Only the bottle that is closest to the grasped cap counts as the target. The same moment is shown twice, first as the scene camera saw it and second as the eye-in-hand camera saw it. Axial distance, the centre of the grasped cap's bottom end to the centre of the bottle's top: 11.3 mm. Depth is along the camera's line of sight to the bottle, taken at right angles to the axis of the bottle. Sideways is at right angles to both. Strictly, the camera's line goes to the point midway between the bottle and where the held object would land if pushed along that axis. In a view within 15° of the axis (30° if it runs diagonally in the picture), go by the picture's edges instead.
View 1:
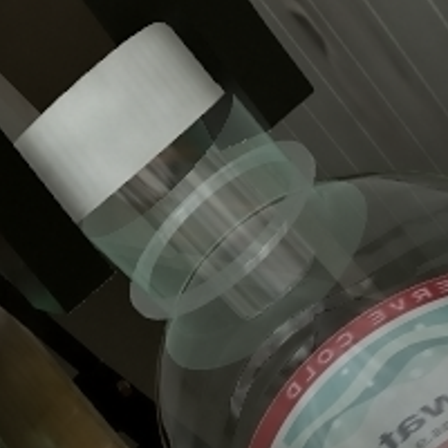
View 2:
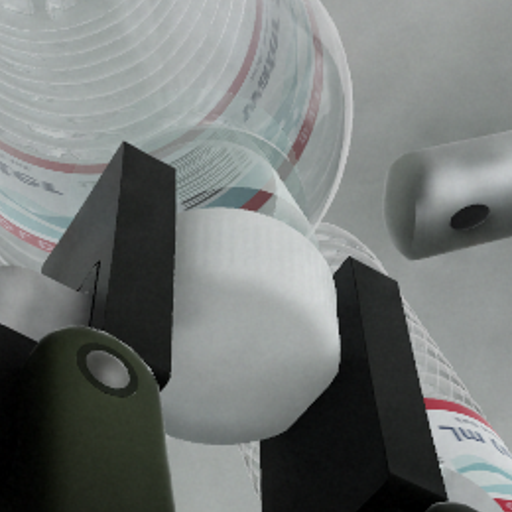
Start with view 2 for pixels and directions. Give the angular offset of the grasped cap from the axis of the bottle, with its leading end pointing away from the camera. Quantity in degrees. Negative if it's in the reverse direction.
-1
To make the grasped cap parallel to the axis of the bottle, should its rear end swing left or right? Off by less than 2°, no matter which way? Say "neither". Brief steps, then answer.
Leading end at [219, 301]
10 mm back along its center line: [218, 359]
If it were straight, that would be at [240, 349]
The difference has a component of 23.7 px left
At about 8.91 px/mm, that's 23.7 / 8.91 = 2.7 mm
Its rear end leans asin(2.7 / 10) = 16° that way, so its leading end points right
Final answer: Right
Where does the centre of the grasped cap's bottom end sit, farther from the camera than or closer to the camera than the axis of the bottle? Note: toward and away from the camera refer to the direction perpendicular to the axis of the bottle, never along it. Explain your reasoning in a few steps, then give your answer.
View 2: leading end at [219, 301], bottle at [201, 231]
View 1: leading end at [135, 169], bottle at [212, 224]
Let g be the gap along the axis, d the offset away from view 2's camera, and s the offset to the right in view 2
s ≈ -1.6 mm
In view 2 it looks 8.5 mm out along the axis: 0.53 g + 0.85 d + 0.01 s = 8.5
In view 1 it looks 11.4 mm out along the axis: 0.92 g + 0.13 d - 0.36 s = 11.4
Solving: g = 11.3 mm, d = 2.9 mm
Final answer: Farther
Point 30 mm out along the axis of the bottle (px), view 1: [40, 42]
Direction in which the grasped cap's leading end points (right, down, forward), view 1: [0.65, 0.74, 0.16]
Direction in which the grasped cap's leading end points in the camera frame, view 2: [0.05, -0.58, 0.81]
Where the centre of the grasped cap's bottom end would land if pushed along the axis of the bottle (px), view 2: [198, 254]
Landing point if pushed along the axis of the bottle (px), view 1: [194, 230]
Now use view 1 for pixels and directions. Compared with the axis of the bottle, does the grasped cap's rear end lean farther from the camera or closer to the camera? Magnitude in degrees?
15° farther
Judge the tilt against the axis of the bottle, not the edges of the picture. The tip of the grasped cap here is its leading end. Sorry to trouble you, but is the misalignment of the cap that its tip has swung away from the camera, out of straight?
No
